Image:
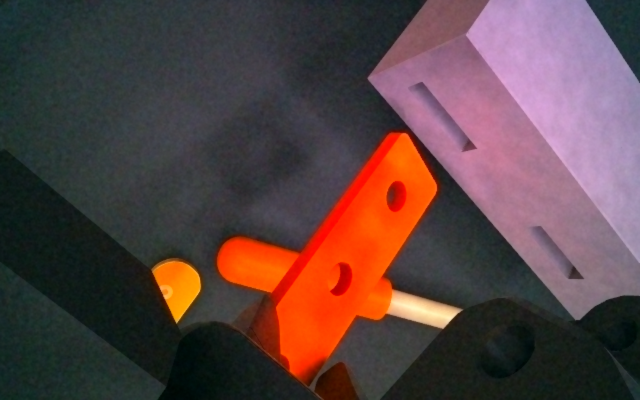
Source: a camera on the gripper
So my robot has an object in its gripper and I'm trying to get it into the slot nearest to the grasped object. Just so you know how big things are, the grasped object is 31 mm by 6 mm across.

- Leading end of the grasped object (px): [416, 159]
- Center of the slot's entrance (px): [442, 118]
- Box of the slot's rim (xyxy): [407, 81, 477, 152]
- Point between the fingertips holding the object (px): [289, 337]
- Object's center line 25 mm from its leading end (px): [381, 210]
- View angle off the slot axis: 52.6°
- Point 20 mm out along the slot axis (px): [416, 157]
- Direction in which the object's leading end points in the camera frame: [0.56, -0.73, 0.39]
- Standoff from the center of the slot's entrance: 13.9 mm
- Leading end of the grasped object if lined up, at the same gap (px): [424, 145]
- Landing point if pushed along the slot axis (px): [434, 133]
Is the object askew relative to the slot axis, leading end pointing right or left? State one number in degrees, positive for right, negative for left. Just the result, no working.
+1.2
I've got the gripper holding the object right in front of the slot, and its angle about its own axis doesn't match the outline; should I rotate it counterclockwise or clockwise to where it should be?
Rotate it 16.7° counterclockwise.
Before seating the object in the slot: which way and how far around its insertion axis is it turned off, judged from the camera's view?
clockwise 16.7°
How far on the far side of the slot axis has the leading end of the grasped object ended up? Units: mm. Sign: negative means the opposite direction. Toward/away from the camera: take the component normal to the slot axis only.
+10.1
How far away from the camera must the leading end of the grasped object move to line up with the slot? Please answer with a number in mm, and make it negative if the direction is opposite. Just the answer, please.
-10.1
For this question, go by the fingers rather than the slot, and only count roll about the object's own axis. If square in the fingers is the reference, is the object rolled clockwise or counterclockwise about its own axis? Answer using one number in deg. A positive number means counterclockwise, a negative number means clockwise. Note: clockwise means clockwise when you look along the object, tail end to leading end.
-17.5
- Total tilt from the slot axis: 1.7°
